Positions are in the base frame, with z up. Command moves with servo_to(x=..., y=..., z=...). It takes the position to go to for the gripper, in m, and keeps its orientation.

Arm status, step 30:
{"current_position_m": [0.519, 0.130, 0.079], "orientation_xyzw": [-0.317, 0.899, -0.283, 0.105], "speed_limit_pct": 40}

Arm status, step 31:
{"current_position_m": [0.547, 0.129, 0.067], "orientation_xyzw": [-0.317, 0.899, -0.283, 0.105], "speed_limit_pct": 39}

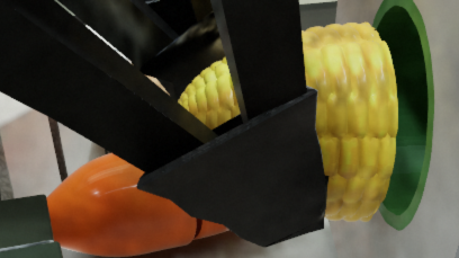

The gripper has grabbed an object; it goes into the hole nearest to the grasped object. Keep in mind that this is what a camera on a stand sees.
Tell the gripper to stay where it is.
servo_to(x=0.547, y=0.129, z=0.067)
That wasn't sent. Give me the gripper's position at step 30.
[0.519, 0.130, 0.079]
